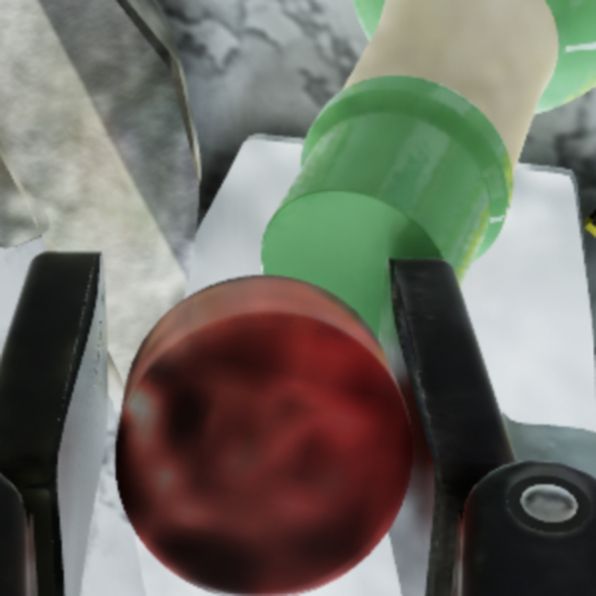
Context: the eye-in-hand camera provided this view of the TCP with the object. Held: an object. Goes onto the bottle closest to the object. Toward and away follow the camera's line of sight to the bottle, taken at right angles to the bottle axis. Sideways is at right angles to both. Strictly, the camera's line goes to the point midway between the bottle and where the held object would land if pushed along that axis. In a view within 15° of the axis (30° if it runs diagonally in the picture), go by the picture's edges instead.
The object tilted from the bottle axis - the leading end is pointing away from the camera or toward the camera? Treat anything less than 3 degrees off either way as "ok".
Away
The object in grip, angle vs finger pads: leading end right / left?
Left
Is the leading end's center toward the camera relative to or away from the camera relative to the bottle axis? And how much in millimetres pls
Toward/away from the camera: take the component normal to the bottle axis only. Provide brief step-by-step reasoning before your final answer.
Leading end at (259, 406), bottle at (353, 276)
Gap along the axis ≈ 25.1 mm
Pushed straight on, it lands at (348, 252)
Its miss has a component of 19.1 px toward the camera
Scale that way ≈ 7.39 px/mm
Offset = 19.1 / 7.39 = 2.6 mm
Answer: 2.6 mm toward
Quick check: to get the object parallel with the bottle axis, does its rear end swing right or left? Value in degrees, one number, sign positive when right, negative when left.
-14
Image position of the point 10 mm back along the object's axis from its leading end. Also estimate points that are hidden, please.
(266, 450)
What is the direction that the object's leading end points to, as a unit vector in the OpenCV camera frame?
[-0.11, -0.12, 0.99]
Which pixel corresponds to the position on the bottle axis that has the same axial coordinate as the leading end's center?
(266, 434)
